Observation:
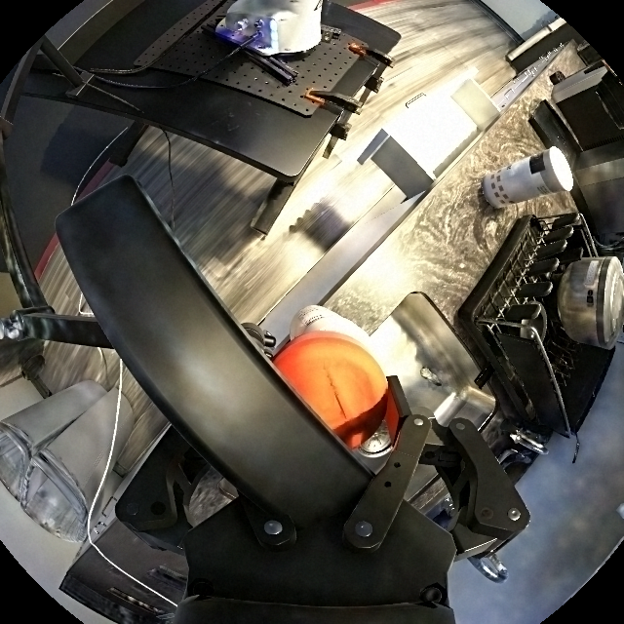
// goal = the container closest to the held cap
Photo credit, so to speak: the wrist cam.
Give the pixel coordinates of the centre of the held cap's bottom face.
[325, 383]

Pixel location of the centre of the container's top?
[340, 360]

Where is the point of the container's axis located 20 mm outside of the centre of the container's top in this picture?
[346, 367]

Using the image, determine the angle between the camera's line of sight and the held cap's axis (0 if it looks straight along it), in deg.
21

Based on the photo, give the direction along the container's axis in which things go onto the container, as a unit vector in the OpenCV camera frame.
[-0.15, -0.11, 0.98]

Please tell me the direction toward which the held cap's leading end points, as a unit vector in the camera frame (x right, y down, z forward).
[0.07, -0.10, 0.99]

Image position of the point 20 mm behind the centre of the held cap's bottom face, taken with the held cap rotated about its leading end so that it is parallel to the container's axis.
[332, 396]

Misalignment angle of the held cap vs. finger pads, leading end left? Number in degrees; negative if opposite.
-1

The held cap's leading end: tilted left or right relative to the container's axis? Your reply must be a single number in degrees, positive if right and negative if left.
12

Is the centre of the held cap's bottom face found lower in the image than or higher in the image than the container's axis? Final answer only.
Higher

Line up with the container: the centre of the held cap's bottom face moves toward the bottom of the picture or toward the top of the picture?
Down
